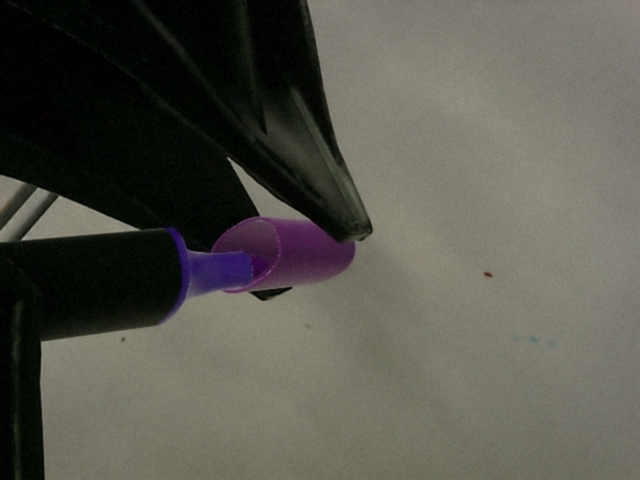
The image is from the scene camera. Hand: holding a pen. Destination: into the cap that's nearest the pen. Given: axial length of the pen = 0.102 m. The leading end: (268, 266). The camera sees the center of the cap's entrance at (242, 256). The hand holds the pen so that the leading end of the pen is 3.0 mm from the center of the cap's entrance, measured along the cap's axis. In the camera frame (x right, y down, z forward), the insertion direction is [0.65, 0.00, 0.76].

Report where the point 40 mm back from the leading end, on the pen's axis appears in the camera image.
(91, 286)
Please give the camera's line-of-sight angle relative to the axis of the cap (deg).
47.9 degrees
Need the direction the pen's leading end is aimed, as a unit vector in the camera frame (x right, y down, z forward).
[0.78, -0.07, 0.62]
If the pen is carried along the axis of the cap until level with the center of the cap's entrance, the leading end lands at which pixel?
(278, 265)
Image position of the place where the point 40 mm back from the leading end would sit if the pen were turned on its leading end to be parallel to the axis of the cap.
(108, 274)
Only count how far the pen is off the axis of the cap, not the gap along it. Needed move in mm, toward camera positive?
-12.0 mm
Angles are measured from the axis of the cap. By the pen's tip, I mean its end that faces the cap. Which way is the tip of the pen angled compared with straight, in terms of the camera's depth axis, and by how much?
Toward the camera, 11.6°
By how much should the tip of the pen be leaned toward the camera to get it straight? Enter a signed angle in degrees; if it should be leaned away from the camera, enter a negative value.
-11.6°
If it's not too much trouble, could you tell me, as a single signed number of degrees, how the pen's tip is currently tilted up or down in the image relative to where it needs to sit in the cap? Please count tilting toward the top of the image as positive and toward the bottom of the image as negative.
+3.4°
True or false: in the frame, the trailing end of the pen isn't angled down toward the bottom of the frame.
False
